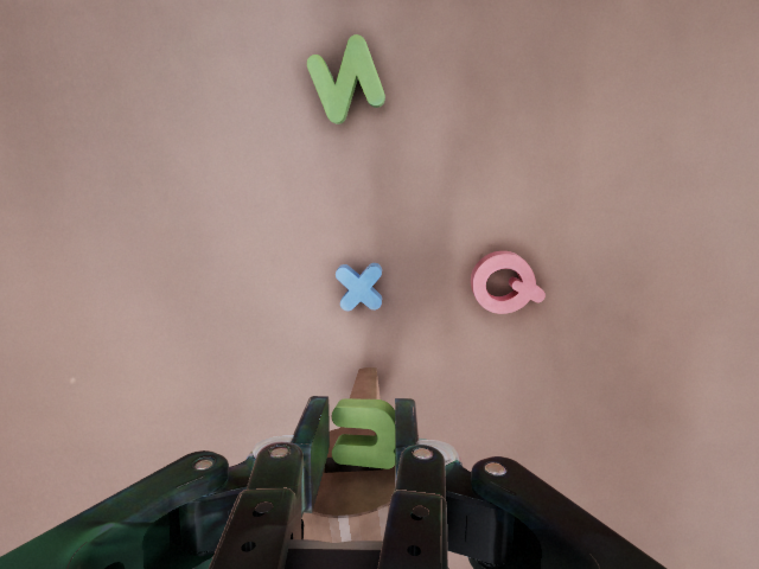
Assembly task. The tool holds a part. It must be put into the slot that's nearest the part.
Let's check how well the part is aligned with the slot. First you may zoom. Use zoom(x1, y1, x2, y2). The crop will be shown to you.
zoom(270, 379, 460, 569)
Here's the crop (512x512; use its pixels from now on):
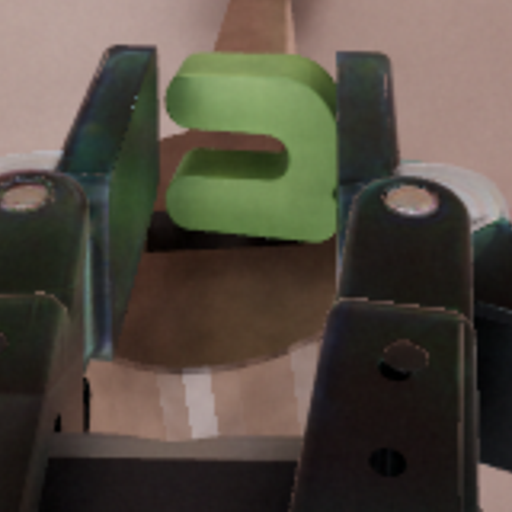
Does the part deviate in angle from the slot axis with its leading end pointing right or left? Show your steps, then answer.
Leading end at (261, 224)
20 mm back along its center line: (255, 86)
If it were straight, that would be at (245, 98)
The difference has a component of 11.8 px right
At about 7.37 px/mm, that's 11.8 / 7.37 = 1.6 mm
Its rear end leans asin(1.6 / 20) = 5° that way, so its leading end points left
Final answer: Left
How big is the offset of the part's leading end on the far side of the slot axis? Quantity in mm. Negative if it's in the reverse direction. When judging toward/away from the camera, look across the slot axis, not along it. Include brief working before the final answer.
Leading end at (261, 224), slot at (219, 227)
Gap along the axis ≈ 5.7 mm
Pushed straight in, it lands at (266, 258)
Its miss has a component of 38.9 px to the near side
Scale that way ≈ 4.67 px/mm
Offset = 38.9 / 4.67 = 8.3 mm
Final answer: -8.3
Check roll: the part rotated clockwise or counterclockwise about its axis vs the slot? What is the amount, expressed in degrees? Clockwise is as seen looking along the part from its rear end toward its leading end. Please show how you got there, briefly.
Across its leading end, its midline runs from (187, 221) to (337, 227)
Matched to the slot, that would run from (186, 224) to (338, 223)
So it's rolled about 5° clockwise
Final answer: 5 degrees clockwise
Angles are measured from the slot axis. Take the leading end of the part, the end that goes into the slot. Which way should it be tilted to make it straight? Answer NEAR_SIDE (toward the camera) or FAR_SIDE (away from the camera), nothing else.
FAR_SIDE
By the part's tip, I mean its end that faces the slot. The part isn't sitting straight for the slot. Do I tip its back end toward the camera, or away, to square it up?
Toward
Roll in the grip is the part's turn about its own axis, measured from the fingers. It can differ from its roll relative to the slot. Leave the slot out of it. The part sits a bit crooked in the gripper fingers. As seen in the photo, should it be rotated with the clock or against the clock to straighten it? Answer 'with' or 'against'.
against
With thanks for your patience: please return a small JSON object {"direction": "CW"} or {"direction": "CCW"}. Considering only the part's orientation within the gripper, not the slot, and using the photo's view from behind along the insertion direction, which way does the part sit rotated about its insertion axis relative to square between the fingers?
{"direction": "CW"}
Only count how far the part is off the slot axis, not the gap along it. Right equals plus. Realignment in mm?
-6.1 mm
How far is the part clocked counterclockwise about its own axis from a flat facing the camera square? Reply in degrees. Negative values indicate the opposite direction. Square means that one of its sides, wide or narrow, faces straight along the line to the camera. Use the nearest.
-11
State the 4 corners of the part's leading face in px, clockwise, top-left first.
(194, 205), (341, 211), (334, 243), (180, 237)
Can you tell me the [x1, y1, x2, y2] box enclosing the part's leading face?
[180, 205, 341, 243]
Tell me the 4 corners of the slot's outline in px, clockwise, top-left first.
(140, 211), (306, 202), (303, 244), (129, 253)
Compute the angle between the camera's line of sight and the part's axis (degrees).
61
